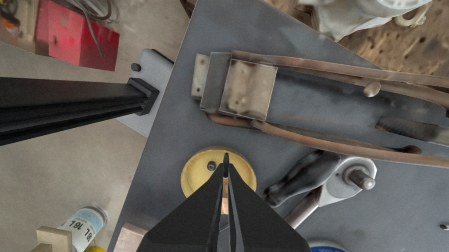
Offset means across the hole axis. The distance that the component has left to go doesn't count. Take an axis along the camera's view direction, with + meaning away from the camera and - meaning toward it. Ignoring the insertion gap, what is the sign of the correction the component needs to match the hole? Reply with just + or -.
+
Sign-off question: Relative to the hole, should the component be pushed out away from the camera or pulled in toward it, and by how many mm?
Out away from the camera, 3.2 mm
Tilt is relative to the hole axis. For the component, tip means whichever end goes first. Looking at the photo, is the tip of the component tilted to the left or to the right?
To the left.
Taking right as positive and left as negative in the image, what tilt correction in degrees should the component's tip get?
8.1°
